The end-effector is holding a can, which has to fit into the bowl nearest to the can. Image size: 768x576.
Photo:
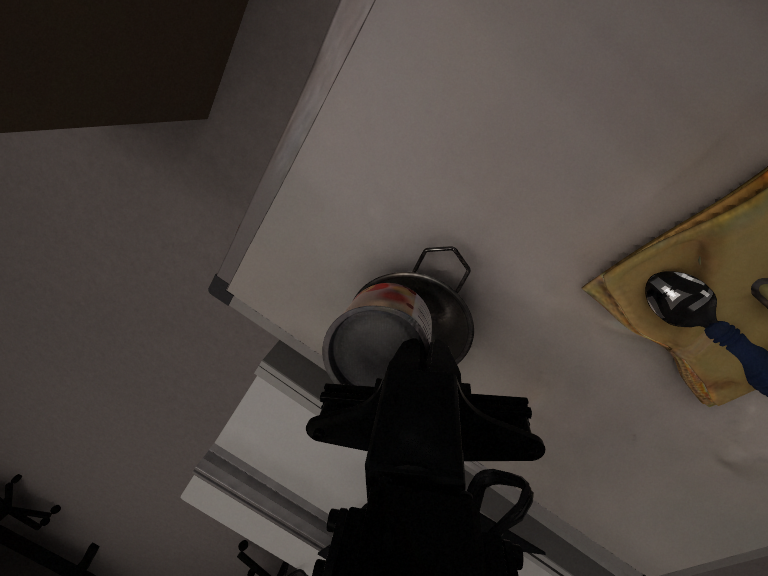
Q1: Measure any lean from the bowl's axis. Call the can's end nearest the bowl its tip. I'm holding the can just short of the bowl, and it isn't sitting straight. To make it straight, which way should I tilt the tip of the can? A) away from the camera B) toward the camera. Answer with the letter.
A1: B

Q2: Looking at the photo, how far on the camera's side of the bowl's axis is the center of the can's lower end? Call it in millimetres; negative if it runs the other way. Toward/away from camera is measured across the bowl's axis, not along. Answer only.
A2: 7.8

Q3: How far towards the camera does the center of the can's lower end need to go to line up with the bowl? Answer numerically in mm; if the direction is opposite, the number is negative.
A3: -7.8

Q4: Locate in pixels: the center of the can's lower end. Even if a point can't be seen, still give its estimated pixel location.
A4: (389,323)

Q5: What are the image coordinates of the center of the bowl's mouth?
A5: (408,329)

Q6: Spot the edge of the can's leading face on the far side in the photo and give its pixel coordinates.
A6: (378,359)

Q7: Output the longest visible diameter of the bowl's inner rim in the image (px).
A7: 116

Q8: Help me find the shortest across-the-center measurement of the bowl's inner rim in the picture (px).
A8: 94

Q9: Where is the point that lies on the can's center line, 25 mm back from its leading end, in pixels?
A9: (384,337)

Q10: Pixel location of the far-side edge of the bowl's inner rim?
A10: (395,371)

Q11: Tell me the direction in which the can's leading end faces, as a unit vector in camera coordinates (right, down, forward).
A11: [0.15, -0.28, 0.95]

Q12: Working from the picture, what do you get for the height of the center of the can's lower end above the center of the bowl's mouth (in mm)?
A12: 10.0

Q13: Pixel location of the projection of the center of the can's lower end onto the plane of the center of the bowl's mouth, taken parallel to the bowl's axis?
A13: (391,316)

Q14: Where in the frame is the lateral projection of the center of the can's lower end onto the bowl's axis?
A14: (406,337)
